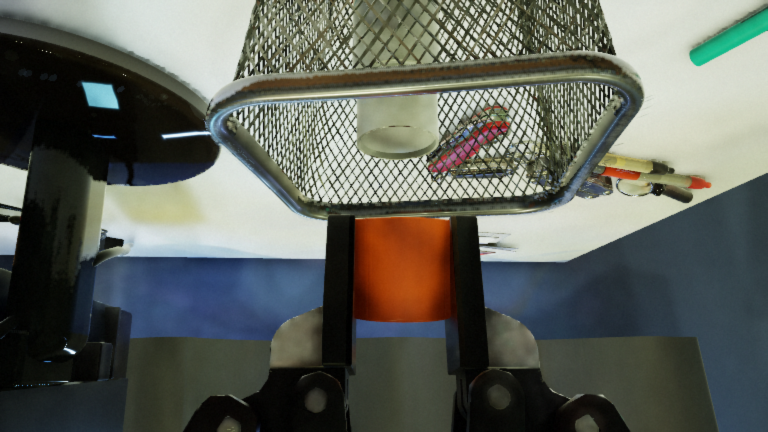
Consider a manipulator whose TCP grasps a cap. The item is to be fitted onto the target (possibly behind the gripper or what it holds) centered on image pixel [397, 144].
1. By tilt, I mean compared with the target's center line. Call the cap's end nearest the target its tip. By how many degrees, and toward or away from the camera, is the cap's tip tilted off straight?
11.6 degrees, toward the camera.
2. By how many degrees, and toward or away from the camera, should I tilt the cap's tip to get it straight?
11.6 degrees, away from the camera.
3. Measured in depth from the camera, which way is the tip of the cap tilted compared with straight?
Toward the camera
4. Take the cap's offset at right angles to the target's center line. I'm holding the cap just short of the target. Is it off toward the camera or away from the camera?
It's off toward the camera.
